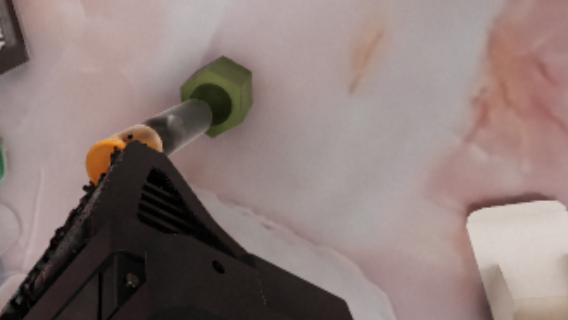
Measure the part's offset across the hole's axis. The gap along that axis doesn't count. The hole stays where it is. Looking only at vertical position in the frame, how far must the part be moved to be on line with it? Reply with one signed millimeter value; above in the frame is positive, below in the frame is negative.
+4.8 mm
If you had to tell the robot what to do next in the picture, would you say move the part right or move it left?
I'd say move it right.
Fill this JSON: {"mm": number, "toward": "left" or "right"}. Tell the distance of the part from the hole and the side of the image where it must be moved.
{"mm": 5.5, "toward": "right"}
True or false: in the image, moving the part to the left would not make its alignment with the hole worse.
False
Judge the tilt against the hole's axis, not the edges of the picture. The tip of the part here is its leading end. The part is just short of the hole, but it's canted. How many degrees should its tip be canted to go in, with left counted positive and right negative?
+5°
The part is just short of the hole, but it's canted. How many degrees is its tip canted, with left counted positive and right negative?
-5°
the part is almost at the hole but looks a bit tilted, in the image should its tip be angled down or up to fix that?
its tip should be angled up.
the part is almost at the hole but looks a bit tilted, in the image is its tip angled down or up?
its tip is angled down.
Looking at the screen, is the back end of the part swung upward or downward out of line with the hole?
upward
